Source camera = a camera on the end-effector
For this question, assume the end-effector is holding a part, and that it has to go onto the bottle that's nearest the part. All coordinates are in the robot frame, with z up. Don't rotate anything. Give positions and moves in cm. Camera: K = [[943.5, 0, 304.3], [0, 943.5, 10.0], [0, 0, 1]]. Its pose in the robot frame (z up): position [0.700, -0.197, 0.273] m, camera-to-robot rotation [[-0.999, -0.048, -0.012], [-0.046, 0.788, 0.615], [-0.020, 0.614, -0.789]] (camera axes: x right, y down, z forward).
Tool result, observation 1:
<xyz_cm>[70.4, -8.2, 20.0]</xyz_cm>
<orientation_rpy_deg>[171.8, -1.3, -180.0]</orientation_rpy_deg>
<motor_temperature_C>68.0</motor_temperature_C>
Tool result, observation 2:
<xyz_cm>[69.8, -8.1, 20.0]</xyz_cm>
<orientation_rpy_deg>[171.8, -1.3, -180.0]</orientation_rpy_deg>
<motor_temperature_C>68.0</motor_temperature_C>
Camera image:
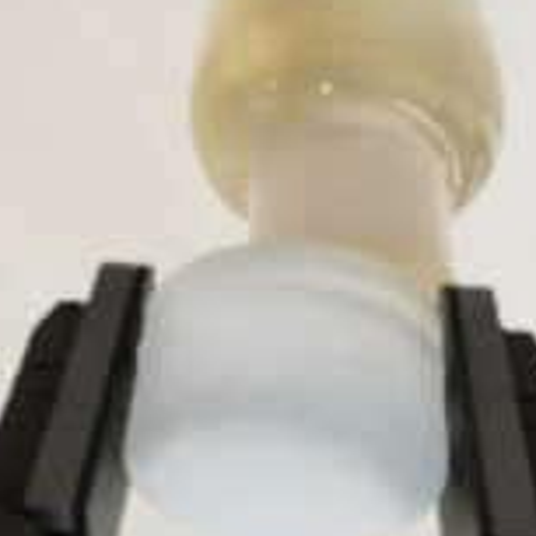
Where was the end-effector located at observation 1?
[70.4, -8.2, 20.0]
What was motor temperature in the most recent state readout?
68.0 C
